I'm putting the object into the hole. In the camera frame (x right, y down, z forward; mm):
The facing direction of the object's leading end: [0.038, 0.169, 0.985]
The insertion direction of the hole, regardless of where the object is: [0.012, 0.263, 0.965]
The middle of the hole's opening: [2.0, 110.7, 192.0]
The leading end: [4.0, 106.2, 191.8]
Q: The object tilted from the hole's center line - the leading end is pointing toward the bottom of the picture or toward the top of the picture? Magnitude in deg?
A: up, 6°

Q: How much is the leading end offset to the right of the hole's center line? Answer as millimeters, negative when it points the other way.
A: +2

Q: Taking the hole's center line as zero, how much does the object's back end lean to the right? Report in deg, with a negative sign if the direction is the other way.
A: -1

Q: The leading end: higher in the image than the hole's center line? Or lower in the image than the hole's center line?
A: higher
